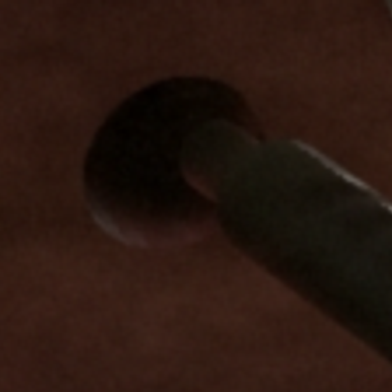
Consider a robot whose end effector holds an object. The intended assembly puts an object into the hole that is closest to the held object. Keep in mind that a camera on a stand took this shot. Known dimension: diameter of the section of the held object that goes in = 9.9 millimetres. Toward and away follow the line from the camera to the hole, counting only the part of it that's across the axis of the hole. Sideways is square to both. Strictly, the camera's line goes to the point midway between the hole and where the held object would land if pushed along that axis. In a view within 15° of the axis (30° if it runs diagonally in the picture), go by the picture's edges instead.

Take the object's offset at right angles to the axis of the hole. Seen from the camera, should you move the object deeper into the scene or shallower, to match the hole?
Deeper

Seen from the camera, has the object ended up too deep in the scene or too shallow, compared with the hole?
Too shallow

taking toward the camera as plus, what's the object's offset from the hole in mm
+2.5 mm

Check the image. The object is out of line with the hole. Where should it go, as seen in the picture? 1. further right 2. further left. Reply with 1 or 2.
2

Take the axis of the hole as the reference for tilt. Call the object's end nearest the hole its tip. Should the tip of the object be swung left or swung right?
It should be swung right.

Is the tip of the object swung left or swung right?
It's swung left.

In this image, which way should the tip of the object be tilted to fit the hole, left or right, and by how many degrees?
Right, 8 degrees

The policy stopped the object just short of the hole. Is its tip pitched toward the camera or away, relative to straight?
Its tip is pitched away from the camera.
